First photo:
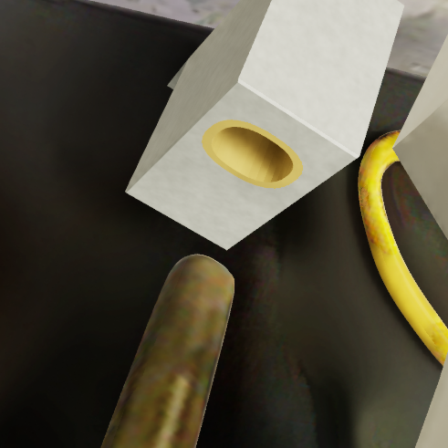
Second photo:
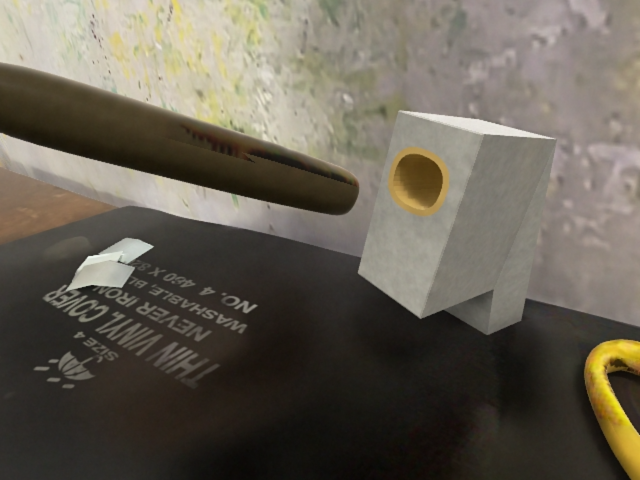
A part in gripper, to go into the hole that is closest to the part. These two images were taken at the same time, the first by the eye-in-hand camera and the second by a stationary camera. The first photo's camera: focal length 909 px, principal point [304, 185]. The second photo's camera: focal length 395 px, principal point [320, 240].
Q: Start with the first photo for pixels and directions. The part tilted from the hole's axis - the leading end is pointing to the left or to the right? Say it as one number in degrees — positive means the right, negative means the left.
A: -2.6

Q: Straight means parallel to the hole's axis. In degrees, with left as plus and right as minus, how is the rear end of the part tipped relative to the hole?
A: -2.6°

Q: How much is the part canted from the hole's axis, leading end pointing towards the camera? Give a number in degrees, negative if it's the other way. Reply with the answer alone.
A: -14.3

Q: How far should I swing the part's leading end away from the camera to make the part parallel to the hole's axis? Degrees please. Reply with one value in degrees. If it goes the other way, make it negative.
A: -14.3

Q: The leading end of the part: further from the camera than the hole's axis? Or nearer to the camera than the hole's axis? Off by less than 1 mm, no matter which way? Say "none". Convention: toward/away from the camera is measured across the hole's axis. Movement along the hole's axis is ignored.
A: further

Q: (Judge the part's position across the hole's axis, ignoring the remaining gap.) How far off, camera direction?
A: 1.9 mm too far from the camera.

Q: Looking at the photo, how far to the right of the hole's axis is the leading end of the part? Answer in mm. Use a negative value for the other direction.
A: -0.3
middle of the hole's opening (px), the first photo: [252, 155]
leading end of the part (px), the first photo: [205, 271]
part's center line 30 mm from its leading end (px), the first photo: [161, 406]
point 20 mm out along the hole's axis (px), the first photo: [220, 237]
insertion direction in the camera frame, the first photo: [0.26, -0.78, 0.57]
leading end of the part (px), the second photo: [345, 193]
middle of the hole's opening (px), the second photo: [416, 181]
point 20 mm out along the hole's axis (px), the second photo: [366, 184]
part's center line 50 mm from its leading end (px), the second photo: [124, 131]
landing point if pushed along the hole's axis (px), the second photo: [415, 188]
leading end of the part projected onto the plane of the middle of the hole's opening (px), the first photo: [248, 159]
